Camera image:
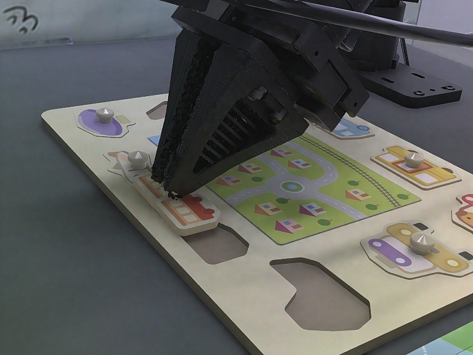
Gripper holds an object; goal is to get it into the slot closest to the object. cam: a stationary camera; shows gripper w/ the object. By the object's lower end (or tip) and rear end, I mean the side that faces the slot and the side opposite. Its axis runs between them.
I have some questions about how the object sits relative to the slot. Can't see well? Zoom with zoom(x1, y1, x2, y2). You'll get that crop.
zoom(100, 90, 320, 310)
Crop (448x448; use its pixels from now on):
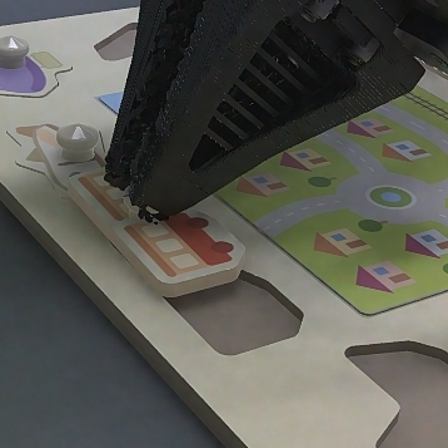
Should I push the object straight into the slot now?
Not yet. Move the object 13.6 mm to the right and 20.9 mm toward the viewer. Then slide it straight in.
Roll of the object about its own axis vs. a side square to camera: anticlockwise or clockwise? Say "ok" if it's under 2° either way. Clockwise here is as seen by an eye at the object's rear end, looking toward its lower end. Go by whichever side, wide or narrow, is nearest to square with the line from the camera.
Anticlockwise
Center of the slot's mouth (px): (206,278)
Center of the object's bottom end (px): (155,228)
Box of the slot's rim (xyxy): [109, 218, 300, 352]
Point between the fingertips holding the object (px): (133,199)
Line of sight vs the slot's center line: 58.2°
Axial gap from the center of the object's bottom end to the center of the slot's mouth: 1.8 mm
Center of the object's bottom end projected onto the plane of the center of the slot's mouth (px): (155,234)
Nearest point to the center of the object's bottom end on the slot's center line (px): (206,272)
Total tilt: 0.9°
